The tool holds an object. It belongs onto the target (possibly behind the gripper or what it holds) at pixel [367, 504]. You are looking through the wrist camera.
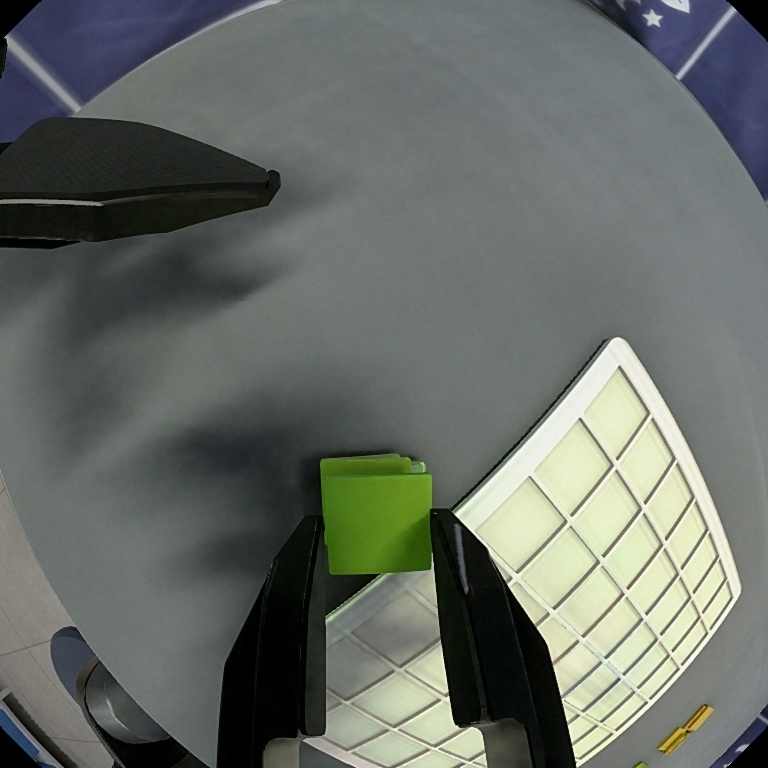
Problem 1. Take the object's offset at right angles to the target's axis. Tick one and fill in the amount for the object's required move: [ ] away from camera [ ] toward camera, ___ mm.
Toward camera, 1.7 mm
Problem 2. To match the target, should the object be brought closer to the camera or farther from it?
Closer
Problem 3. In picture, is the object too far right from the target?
Yes
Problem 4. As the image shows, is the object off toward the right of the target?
Yes
